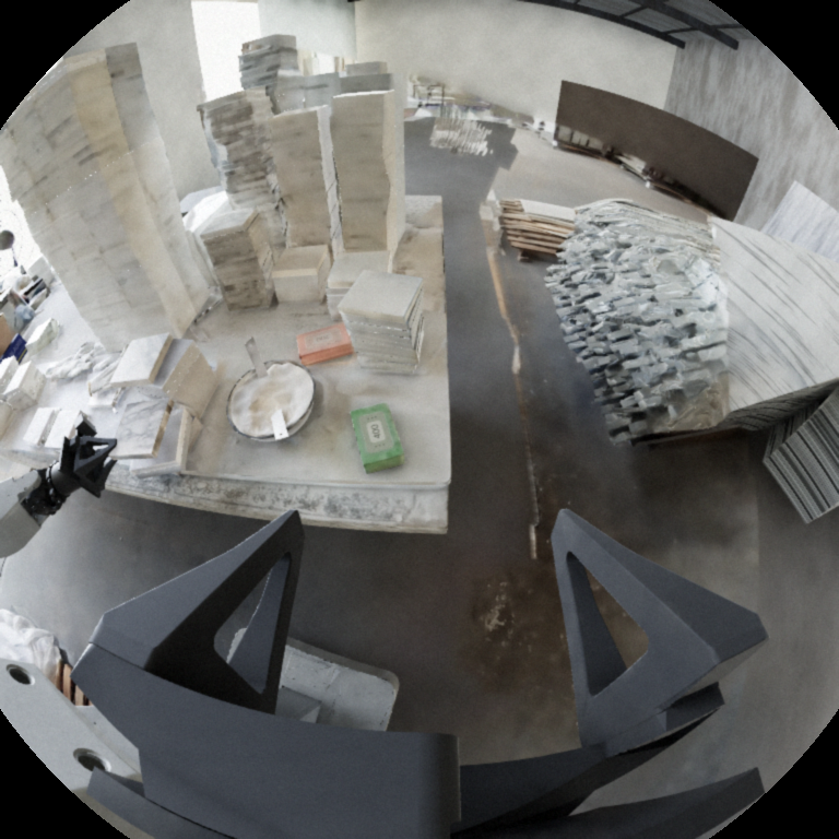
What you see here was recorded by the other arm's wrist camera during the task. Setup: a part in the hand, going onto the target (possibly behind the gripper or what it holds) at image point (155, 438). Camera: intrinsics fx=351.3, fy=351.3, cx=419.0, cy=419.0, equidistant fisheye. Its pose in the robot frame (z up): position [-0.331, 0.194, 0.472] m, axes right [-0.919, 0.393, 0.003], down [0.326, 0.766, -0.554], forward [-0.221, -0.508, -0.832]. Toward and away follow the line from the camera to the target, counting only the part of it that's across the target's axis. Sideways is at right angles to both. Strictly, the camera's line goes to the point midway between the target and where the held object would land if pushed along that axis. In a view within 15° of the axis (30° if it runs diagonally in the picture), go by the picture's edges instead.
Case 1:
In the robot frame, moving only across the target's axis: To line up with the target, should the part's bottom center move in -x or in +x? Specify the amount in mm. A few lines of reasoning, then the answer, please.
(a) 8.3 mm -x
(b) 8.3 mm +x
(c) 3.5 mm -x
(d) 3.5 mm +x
Move down in the image ≈ -6.1 mm, along [0.78, 0.63, 0.00]
Move away from the camera ≈ -5.6 mm, along [0.63, -0.78, 0.00]
x: -6.1 × 0.78 + -5.6 × 0.63 = -8.3 mm
Answer: a
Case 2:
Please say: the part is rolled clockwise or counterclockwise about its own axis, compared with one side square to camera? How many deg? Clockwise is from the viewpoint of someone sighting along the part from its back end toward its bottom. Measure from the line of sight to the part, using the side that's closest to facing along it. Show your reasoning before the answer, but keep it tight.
Across its bottom, its midline runs from (133, 459) to (152, 405)
Square to the camera, that would run from (124, 455) to (162, 407)
So it's rolled about 32° counterclockwise
Answer: Counterclockwise, 32 degrees
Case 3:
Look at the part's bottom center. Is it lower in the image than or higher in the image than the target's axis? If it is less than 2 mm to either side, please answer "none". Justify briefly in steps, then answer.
Bottom at (142, 431), target at (155, 438)
Gap along the axis ≈ 26.8 mm
Pushed straight on, it lands at (151, 440)
Its miss has a component of 3.6 px down in the image
Scale that way ≈ 0.6 px/mm
Offset = 3.6 / 0.6 = 6.0 mm
Answer: Lower
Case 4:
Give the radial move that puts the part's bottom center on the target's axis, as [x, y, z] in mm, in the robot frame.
[-8.3, 0.5, 0.0]
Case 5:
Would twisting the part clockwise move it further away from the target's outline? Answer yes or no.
Yes
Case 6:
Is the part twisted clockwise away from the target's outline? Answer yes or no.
Yes
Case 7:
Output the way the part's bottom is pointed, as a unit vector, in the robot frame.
[-0.01, 0.01, -1.00]
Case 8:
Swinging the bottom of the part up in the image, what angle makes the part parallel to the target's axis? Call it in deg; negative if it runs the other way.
0
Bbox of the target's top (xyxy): [128, 407, 184, 471]
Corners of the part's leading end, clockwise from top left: (131, 408), (174, 402), (156, 458), (113, 460)
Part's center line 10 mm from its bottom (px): (139, 427)
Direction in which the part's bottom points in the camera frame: [0.01, 0.56, 0.83]
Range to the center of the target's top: 61.7 cm
